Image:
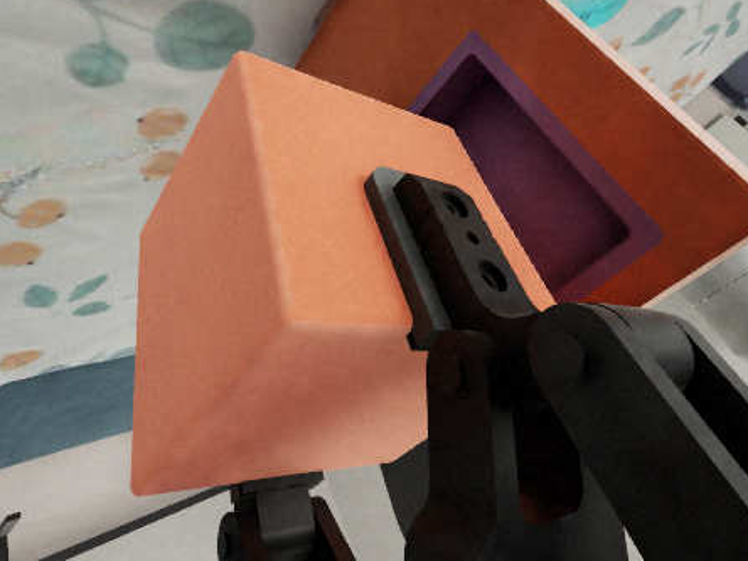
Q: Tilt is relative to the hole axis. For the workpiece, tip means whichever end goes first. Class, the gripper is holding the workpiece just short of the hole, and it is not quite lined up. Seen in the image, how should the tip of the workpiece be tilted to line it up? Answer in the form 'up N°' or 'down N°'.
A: up 11°
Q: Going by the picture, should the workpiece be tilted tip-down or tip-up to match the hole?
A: tip-up
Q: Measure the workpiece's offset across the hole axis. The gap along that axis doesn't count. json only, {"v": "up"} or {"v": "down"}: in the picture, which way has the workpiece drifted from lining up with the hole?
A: {"v": "down"}
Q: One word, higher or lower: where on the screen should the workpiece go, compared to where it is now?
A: higher
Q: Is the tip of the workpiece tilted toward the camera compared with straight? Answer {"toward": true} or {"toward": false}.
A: {"toward": true}
